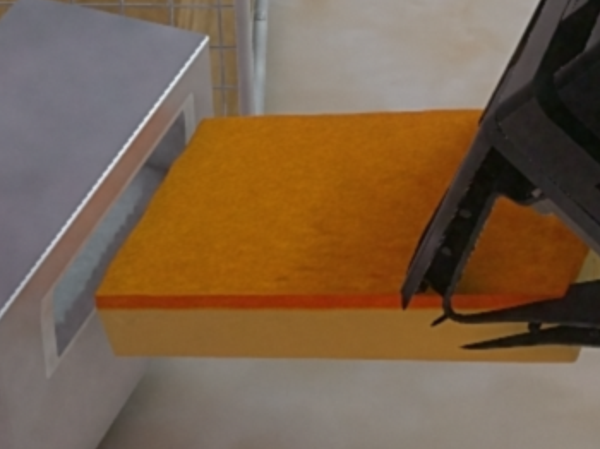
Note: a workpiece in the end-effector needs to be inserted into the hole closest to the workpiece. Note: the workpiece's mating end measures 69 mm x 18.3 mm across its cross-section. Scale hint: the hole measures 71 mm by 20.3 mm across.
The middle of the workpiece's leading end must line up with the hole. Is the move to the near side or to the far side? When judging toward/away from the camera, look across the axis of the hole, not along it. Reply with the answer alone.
Near side
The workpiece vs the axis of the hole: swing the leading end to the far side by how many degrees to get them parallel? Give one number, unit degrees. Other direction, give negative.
-10.4
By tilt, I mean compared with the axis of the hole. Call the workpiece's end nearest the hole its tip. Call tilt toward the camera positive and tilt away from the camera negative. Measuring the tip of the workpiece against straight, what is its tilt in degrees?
-10.4°
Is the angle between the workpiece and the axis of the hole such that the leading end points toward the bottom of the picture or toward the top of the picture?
Down
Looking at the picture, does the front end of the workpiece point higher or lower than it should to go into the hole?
lower
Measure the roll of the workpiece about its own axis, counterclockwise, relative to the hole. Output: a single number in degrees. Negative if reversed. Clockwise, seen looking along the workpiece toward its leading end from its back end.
+1.0
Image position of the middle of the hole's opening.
(123, 228)
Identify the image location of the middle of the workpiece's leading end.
(158, 232)
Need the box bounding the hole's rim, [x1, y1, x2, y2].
[49, 108, 188, 358]
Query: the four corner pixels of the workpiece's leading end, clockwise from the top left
(200, 117), (224, 174), (112, 357), (84, 298)
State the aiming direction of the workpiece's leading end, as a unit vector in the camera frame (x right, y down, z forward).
[-0.95, 0.01, 0.32]
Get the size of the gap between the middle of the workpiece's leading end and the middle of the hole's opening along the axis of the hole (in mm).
7 mm
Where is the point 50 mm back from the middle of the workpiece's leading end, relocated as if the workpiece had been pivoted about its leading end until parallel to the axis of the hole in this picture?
(357, 281)
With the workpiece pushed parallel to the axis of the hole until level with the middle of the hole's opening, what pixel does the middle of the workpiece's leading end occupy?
(132, 226)
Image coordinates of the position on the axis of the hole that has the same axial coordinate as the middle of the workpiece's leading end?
(149, 234)
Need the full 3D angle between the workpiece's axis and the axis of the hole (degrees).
16.2°
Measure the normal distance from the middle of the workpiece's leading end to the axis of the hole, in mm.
5 mm
